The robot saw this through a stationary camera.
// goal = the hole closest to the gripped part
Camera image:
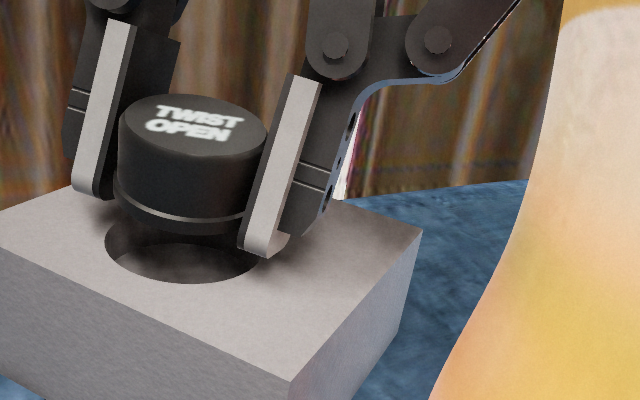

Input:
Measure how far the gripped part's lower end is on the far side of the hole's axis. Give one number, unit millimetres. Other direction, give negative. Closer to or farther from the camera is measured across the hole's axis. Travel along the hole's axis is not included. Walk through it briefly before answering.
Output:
Leading end at [190, 192], hole at [185, 242]
Gap along the axis ≈ 12.6 mm
Pushed straight in, it lands at [186, 242]
Its miss has a component of 0.4 px to the near side
Scale that way ≈ 2.12 px/mm
Offset = 0.4 / 2.12 = 0.2 mm
Answer: -0.2
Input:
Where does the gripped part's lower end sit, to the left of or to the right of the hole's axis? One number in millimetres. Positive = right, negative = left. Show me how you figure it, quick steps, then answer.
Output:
Leading end at [190, 192], hole at [185, 242]
Gap along the axis ≈ 12.6 mm
Pushed straight in, it lands at [186, 242]
Its miss has a component of 0.8 px right
Scale that way ≈ 4.46 px/mm
Offset = 0.8 / 4.46 = 0.2 mm
Answer: +0.2
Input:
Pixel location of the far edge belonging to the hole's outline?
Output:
[188, 208]
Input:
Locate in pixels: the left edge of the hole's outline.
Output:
[104, 236]
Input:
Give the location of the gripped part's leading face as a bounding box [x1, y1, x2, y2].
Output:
[113, 156, 264, 235]
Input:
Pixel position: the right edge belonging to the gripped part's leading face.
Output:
[264, 200]
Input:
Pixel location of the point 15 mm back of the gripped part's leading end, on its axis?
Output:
[198, 131]
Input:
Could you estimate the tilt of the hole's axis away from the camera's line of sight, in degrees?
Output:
61 degrees
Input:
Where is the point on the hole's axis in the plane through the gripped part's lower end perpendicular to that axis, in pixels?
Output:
[189, 192]
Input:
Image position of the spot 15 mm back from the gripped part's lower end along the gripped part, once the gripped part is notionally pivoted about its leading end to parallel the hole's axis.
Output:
[196, 128]
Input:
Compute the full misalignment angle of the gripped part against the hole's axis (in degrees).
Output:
7 degrees
